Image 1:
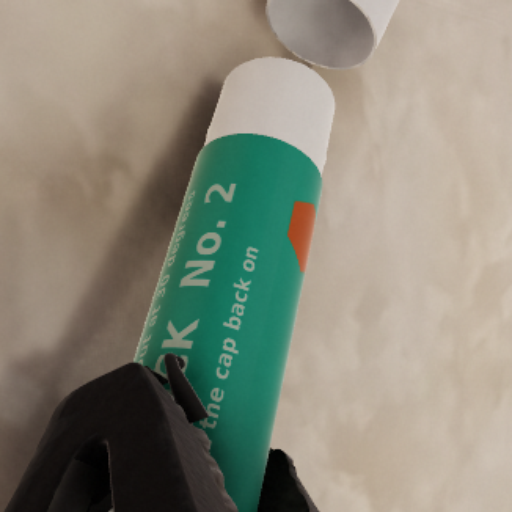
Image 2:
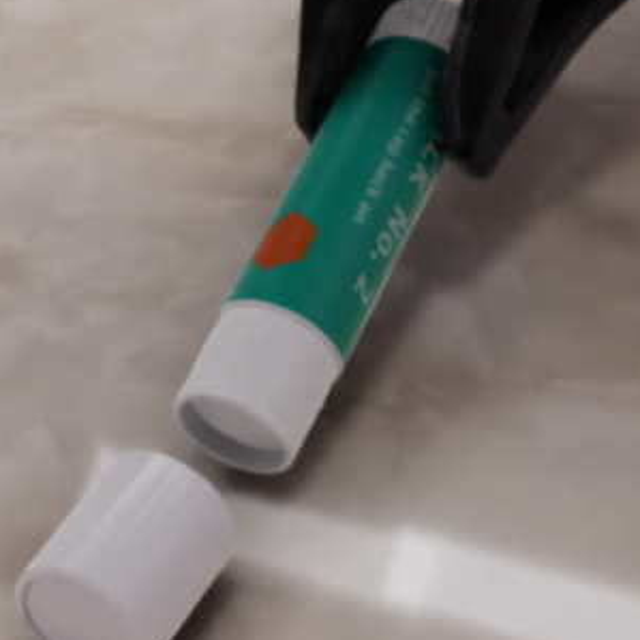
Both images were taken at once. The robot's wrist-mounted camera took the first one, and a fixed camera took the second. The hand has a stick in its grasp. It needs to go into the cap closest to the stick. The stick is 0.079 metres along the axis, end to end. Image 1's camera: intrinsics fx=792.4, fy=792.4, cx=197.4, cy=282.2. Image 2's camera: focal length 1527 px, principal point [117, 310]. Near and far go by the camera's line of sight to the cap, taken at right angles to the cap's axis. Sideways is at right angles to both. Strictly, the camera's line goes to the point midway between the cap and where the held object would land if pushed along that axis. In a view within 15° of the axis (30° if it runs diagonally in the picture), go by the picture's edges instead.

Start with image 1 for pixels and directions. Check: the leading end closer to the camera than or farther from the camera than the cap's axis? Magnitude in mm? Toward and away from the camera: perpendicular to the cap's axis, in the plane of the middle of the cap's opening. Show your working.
Image 1: leading end at [278, 99], cap at [320, 27]
Image 2: leading end at [231, 436], cap at [169, 509]
Let g be the gap along the axis, d the offset away from image 1's camera, and s the offset to the right in image 1
s ≈ -0.6 mm
In image 1 it looks 12.2 mm out along the axis: 0.79 g + 0.61 d = 12.2
In image 2 it looks 12.8 mm out along the axis: 0.81 g - 0.58 d + 0.07 s = 12.8
Solving: g = 15.7 mm, d = -0.3 mm
Answer: Closer, 0.3 mm
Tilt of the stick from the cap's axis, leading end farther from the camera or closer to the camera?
Farther
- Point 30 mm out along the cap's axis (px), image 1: [243, 174]
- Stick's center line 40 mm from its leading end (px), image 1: [221, 318]
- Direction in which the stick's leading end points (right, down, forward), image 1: [0.24, -0.84, 0.49]
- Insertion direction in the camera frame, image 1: [0.44, -0.84, 0.31]
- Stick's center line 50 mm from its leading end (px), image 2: [369, 169]
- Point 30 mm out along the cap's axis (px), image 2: [274, 370]
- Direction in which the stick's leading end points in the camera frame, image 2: [-0.45, 0.76, -0.47]
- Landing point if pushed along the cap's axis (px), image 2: [174, 512]
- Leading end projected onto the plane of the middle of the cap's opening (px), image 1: [317, 25]
